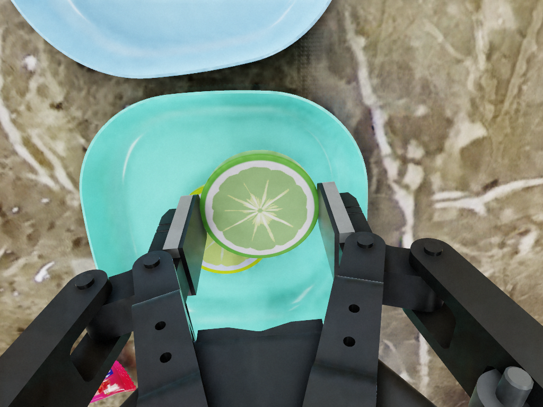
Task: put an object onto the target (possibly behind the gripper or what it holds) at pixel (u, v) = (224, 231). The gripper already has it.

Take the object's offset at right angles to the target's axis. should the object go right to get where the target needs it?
no
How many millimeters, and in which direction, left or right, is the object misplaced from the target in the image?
15.7 mm, right
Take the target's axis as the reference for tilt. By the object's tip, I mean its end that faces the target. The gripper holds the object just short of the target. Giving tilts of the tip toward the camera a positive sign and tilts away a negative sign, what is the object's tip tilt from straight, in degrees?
+8°
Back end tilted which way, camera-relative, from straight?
Away from the camera.
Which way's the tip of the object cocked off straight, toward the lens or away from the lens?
Toward
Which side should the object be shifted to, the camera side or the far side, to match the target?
The far side, 25.5 mm.
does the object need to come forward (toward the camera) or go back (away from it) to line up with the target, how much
back, 25.5 mm
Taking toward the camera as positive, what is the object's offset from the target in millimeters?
25.5 mm
